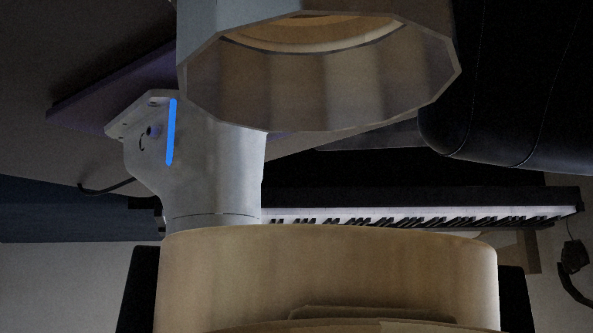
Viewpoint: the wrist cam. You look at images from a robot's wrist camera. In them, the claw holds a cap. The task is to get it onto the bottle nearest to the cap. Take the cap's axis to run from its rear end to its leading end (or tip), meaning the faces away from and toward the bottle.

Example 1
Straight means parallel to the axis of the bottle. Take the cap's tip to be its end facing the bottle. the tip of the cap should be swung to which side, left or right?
left
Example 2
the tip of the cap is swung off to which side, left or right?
right
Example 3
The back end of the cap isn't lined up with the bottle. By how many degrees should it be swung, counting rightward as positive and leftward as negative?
+4.6°
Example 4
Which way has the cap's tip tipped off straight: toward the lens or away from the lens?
Toward the lens, by 1.6°.
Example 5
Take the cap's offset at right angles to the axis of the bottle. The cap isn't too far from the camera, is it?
Yes, it is.
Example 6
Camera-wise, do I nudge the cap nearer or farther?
nearer
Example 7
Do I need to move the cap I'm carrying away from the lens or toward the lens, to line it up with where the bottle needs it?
I need to move it toward the lens.
